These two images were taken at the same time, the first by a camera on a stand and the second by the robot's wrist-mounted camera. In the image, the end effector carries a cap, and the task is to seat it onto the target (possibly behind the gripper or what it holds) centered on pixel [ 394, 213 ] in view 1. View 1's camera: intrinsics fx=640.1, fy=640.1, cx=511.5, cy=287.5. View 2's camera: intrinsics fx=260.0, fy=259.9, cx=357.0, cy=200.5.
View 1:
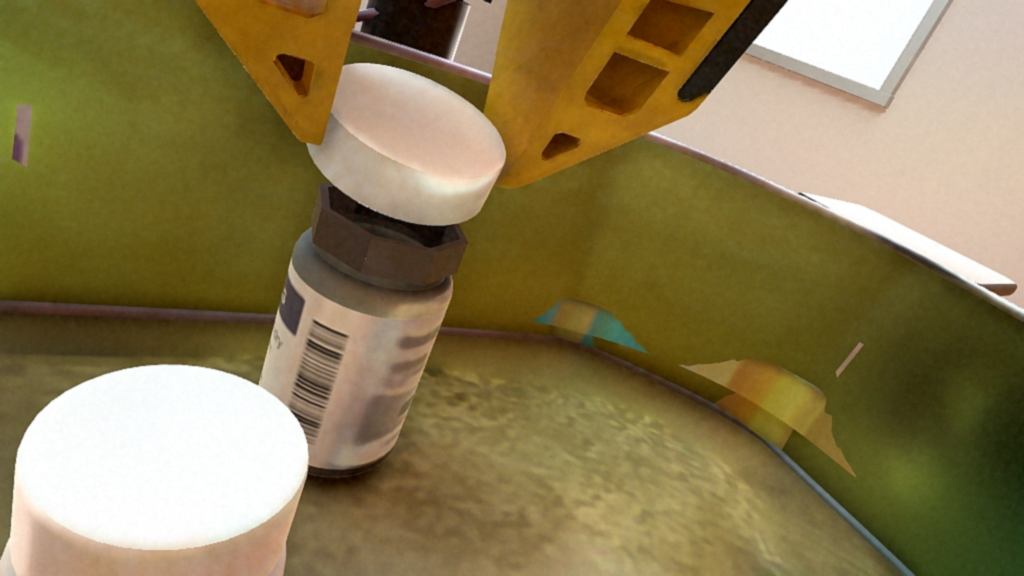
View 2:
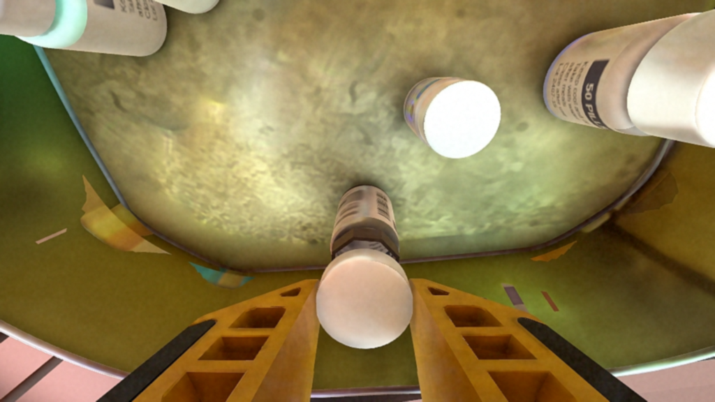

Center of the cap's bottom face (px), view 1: (399, 166)
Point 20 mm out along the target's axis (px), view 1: (429, 105)
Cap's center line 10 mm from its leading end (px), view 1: (418, 119)
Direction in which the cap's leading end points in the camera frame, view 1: [-0.43, 0.69, 0.58]
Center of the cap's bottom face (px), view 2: (364, 289)
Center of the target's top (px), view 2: (364, 265)
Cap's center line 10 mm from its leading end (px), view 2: (364, 305)
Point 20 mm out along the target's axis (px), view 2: (364, 306)
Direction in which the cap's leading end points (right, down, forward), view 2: [0.02, -0.19, 0.98]
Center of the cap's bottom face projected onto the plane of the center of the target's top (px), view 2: (364, 277)
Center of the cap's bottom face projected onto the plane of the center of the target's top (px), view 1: (388, 200)

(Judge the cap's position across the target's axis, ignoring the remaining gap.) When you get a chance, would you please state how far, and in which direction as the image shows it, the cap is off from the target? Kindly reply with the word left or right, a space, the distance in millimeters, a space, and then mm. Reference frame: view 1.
left 2 mm

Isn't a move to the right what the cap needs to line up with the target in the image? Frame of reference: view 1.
Yes

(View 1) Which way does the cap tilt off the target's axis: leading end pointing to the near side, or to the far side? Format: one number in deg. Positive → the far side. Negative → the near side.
14

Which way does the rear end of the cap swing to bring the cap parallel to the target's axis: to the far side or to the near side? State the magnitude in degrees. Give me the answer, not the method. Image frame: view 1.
14 degrees to the far side

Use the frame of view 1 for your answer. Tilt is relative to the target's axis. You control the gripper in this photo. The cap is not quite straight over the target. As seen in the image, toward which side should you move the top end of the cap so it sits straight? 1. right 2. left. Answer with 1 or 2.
2

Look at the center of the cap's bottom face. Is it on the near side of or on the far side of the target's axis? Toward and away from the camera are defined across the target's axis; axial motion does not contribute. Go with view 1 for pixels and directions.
Far side

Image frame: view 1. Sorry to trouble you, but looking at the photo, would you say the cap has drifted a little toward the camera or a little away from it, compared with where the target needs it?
away
